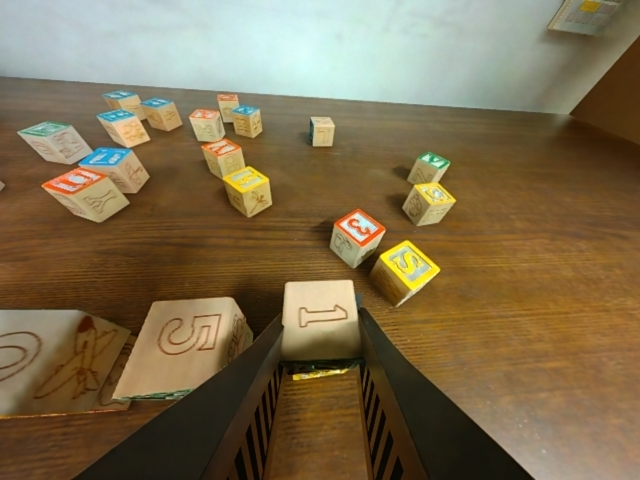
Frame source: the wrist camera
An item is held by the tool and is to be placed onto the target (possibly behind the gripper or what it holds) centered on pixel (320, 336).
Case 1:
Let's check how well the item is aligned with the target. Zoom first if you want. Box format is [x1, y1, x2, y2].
[240, 280, 390, 430]
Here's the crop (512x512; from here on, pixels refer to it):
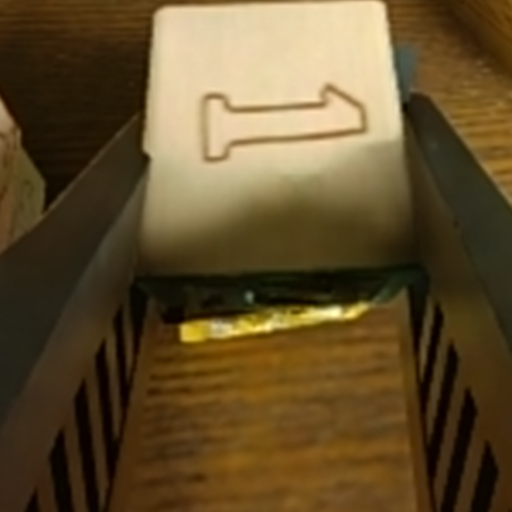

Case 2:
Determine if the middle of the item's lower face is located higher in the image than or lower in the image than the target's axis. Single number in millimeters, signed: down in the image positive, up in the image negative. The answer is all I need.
0.2

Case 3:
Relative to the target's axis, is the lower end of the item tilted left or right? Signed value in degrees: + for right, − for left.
6

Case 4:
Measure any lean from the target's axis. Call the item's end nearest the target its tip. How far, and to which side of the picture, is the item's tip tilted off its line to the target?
6° to the right

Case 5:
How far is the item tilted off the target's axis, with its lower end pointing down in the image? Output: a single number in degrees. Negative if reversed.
0

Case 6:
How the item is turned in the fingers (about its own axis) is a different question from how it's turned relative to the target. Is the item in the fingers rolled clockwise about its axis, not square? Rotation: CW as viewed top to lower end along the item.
No

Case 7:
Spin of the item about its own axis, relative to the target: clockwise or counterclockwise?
Clockwise
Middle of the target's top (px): (275, 192)
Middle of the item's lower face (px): (276, 187)
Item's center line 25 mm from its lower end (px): (273, 134)
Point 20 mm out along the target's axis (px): (289, 152)
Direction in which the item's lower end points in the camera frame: [0.01, 0.63, 0.78]
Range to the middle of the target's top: 11.3 cm

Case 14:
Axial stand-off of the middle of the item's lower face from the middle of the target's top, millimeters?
Unclear when looking along the axis: probably 0 to 7 mm. A side view would help.
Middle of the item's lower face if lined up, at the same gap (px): (277, 186)
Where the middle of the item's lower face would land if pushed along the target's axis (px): (274, 193)
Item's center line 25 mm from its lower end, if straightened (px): (295, 133)
